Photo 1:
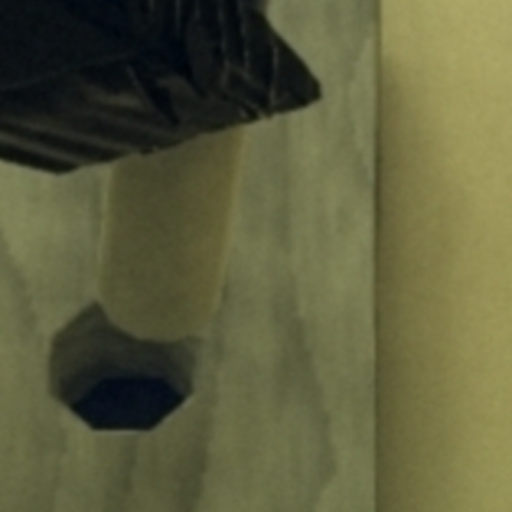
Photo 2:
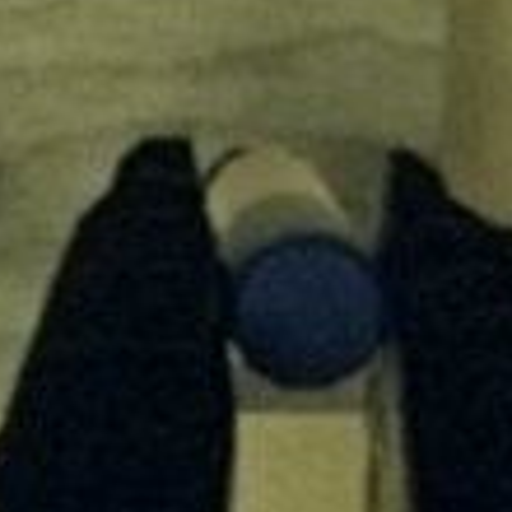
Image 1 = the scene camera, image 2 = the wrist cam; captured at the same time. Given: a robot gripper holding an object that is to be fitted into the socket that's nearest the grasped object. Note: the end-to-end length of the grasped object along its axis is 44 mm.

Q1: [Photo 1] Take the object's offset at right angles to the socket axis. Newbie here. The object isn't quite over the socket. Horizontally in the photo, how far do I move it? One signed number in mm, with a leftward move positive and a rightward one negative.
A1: +2.9 mm
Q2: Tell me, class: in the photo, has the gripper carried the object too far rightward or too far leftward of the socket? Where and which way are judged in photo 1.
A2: It has carried it too far rightward.
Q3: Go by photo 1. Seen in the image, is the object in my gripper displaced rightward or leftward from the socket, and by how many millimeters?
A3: Rightward, 2.9 mm
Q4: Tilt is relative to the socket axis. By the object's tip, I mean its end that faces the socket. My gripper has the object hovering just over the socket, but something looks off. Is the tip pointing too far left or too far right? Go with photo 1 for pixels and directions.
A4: Too far left.
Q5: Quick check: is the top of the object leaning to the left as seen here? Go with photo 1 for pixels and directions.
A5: No.
